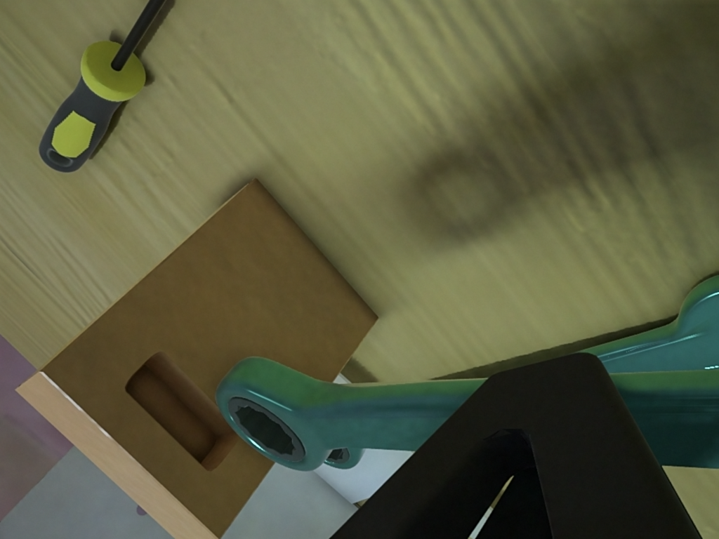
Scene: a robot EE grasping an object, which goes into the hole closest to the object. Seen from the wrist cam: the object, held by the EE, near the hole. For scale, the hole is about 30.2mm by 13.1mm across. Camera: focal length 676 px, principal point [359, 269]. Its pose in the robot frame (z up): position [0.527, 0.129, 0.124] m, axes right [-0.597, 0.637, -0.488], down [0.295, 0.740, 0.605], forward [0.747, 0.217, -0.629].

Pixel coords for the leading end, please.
[243, 414]
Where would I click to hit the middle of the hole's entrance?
[185, 411]
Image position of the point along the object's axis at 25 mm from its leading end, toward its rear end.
[315, 415]
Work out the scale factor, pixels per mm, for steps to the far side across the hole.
4.0
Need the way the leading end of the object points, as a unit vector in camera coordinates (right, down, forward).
[-0.65, 0.15, 0.74]
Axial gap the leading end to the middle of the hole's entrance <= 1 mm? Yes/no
no
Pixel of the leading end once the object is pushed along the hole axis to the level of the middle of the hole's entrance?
[191, 429]
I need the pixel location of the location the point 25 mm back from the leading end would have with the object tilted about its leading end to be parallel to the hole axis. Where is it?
[307, 395]
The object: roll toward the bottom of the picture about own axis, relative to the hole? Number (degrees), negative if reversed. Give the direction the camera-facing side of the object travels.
1
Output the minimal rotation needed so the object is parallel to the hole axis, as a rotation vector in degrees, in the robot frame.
[0, -3, 8]
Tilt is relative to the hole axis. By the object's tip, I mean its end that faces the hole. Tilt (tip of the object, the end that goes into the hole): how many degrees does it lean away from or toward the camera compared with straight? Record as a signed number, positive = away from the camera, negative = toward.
-2°
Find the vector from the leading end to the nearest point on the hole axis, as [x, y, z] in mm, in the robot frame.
[0.0, -4.0, -2.1]
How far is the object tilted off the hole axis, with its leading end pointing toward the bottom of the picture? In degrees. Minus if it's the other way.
-9
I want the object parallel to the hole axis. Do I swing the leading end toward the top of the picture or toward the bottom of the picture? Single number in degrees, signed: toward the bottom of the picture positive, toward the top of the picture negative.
9
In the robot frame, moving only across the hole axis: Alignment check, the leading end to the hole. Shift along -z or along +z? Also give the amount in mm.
2.1 mm -z
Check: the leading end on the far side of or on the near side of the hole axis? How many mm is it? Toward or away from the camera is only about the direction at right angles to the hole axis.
0.3 mm to the far side
